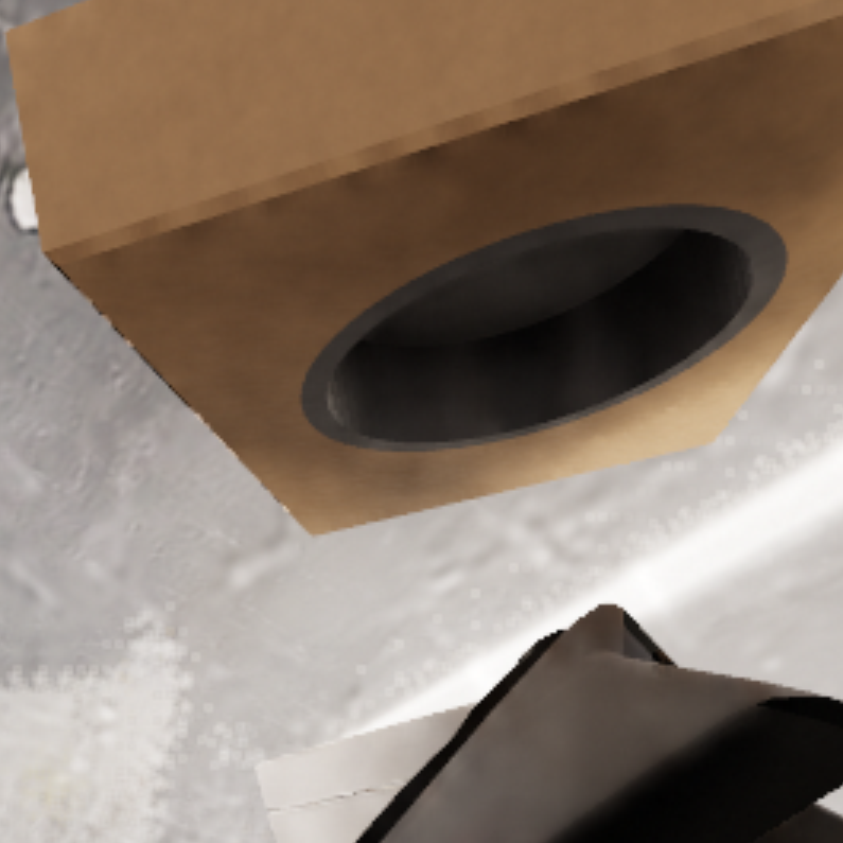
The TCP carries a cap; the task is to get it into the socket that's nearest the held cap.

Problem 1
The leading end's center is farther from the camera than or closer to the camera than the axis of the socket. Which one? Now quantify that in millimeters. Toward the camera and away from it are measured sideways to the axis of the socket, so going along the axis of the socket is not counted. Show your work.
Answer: Leading end at (414, 721), socket at (527, 359)
Gap along the axis ≈ 27.5 mm
Pushed straight in, it lands at (362, 436)
Its miss has a component of 32.6 px farther from the camera
Scale that way ≈ 4.27 px/mm
Offset = 32.6 / 4.27 = 7.6 mm
So: farther, 7.6 mm

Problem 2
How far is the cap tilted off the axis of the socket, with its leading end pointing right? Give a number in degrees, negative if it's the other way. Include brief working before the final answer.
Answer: Leading end at (414, 721)
10 mm back along its center line: (443, 825)
If it were straight, that would be at (434, 827)
The difference has a component of 9.6 px right
At about 10.79 px/mm, that's 9.6 / 10.79 = 0.9 mm
Its back end leans asin(0.9 / 10) = 5° that way, so its leading end points left
So: -5

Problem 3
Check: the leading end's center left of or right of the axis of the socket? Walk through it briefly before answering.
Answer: Leading end at (414, 721), socket at (527, 359)
Gap along the axis ≈ 27.5 mm
Pushed straight in, it lands at (362, 436)
Its miss has a component of 176.4 px left
Scale that way ≈ 11.55 px/mm
Offset = 176.4 / 11.55 = 15.3 mm
So: left
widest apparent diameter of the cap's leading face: 339 px
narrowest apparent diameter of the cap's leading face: 6 px
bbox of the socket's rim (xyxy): [326, 227, 753, 442]
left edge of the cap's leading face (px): (261, 764)
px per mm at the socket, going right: 12.7
